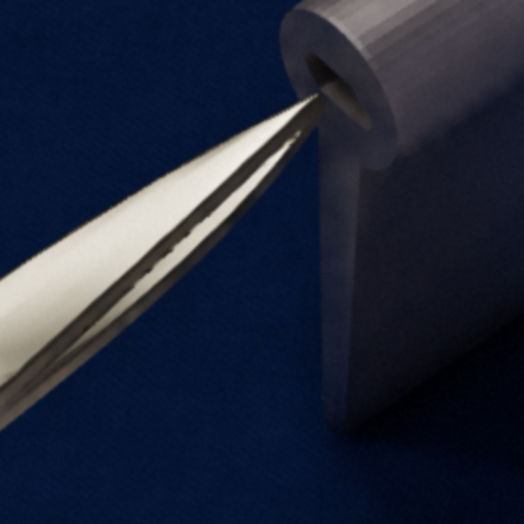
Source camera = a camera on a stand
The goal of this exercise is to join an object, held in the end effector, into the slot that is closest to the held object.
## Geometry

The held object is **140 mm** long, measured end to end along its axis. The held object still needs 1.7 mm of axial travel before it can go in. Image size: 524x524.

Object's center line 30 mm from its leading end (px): (78, 291)
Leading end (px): (324, 99)
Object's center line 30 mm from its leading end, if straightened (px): (70, 261)
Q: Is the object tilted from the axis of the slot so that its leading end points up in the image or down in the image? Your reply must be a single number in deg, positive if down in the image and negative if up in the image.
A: -5.1
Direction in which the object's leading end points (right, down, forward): [0.76, -0.60, 0.25]
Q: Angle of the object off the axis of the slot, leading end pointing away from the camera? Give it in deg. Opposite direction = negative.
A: -6.8
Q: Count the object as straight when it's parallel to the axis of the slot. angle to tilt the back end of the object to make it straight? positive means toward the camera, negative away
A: +6.8°
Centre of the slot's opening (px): (337, 90)
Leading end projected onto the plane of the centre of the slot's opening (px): (338, 90)
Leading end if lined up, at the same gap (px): (323, 99)
